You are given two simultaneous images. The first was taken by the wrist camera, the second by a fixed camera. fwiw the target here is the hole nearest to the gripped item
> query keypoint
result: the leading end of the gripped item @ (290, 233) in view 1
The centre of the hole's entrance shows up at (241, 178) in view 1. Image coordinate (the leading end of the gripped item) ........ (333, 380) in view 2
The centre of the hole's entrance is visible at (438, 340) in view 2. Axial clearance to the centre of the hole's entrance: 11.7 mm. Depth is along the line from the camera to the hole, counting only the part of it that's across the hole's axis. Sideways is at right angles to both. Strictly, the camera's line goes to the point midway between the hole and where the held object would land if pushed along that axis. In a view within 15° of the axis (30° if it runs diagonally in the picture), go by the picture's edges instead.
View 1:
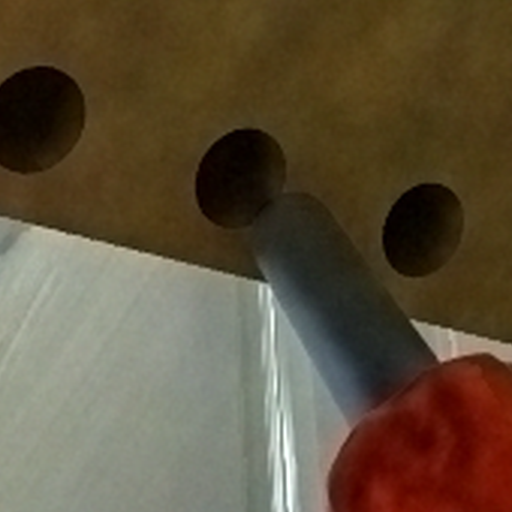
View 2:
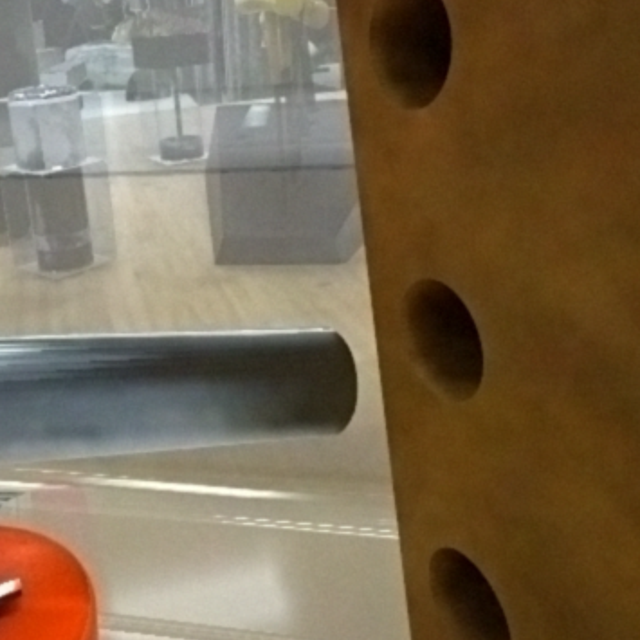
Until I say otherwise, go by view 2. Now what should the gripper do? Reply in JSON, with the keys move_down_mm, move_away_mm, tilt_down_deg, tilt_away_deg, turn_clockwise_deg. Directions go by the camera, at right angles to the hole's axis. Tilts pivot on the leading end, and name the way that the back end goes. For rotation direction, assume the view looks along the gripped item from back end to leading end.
{"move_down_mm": -0.8, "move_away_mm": -1.7, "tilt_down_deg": 11, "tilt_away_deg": 2, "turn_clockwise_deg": 0}

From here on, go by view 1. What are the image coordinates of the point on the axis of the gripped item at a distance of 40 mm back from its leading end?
(421, 435)

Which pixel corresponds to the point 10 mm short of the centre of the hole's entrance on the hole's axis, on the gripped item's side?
(278, 213)

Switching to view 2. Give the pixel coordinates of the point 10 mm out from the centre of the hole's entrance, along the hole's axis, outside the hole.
(353, 365)

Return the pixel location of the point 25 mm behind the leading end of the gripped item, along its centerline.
(70, 395)

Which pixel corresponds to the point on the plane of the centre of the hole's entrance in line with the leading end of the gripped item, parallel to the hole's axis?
(432, 350)

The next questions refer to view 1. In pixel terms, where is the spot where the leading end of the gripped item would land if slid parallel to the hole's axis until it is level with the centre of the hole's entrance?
(246, 190)
